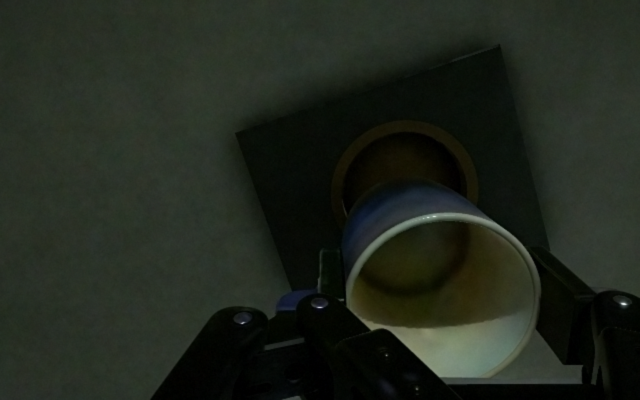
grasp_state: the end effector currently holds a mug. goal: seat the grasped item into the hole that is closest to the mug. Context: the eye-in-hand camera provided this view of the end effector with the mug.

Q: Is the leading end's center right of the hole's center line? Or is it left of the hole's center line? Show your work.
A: Leading end at [404, 234], hole at [404, 194]
Gap along the axis ≈ 27.8 mm
Pushed straight in, it lands at [397, 219]
Its miss has a component of 6.3 px left
Scale that way ≈ 2.02 px/mm
Offset = 6.3 / 2.02 = 3.1 mm
Answer: Left
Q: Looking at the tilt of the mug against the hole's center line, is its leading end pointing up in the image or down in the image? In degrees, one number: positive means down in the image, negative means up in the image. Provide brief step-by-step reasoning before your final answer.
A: Leading end at [404, 234]
50 mm back along its center line: [430, 285]
If it were straight, that would be at [424, 275]
The difference has a component of 10.1 px down in the image
At about 2.78 px/mm, that's 10.1 / 2.78 = 3.6 mm
Its tail end leans asin(3.6 / 50) = 4° that way, so its leading end points up in the image
Answer: -4
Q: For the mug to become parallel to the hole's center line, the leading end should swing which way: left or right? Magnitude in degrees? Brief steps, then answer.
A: Leading end at [404, 234]
50 mm back along its center line: [430, 285]
If it were straight, that would be at [424, 275]
The difference has a component of 5.7 px right
At about 2.96 px/mm, that's 5.7 / 2.96 = 1.9 mm
Its tail end leans asin(1.9 / 50) = 2° that way, so its leading end points left
Answer: 2° right
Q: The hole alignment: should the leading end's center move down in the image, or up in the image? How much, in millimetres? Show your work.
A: Leading end at [404, 234], hole at [404, 194]
Gap along the axis ≈ 27.8 mm
Pushed straight in, it lands at [397, 219]
Its miss has a component of 24.6 px down in the image
Scale that way ≈ 1.96 px/mm
Offset = 24.6 / 1.96 = 12.6 mm
Answer: 12.6 mm up
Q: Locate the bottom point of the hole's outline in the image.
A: [401, 253]
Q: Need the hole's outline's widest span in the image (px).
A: 126
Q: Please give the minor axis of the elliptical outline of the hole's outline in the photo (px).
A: 121
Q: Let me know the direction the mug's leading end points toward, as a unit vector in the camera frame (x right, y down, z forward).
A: [0.00, -0.28, 0.96]
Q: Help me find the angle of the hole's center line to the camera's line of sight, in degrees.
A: 14
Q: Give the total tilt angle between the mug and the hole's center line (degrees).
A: 5
